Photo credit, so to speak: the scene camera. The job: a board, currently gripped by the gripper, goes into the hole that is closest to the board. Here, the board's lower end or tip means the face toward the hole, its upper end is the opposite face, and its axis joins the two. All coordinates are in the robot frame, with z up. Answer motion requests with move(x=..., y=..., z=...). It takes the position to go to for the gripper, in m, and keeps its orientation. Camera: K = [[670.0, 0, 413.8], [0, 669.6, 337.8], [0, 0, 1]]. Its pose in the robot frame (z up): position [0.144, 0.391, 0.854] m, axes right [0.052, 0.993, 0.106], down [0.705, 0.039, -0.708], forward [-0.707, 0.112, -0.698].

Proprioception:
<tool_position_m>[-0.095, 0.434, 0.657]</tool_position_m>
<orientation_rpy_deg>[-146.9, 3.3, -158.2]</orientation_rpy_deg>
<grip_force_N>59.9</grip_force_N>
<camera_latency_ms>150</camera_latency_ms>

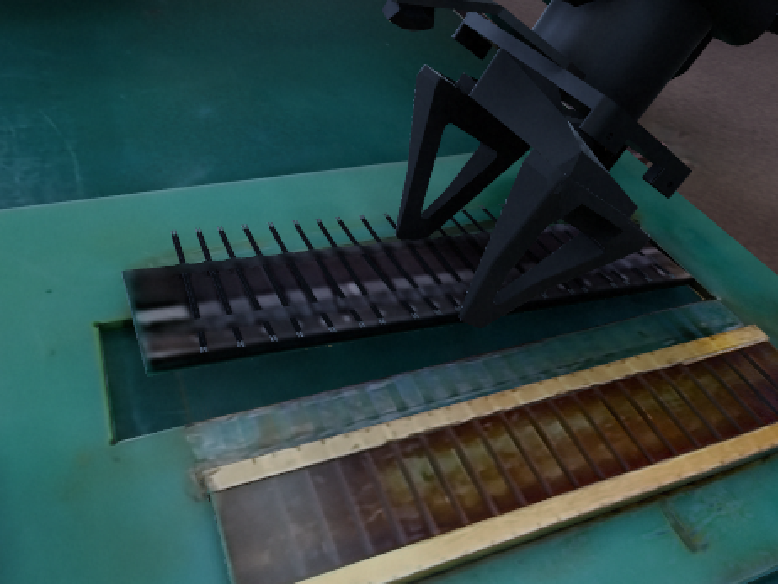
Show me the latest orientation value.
[-146.9, 3.3, -158.2]

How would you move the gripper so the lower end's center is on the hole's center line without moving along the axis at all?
move(x=-0.095, y=0.433, z=0.657)

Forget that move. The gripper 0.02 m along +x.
move(x=-0.075, y=0.434, z=0.657)
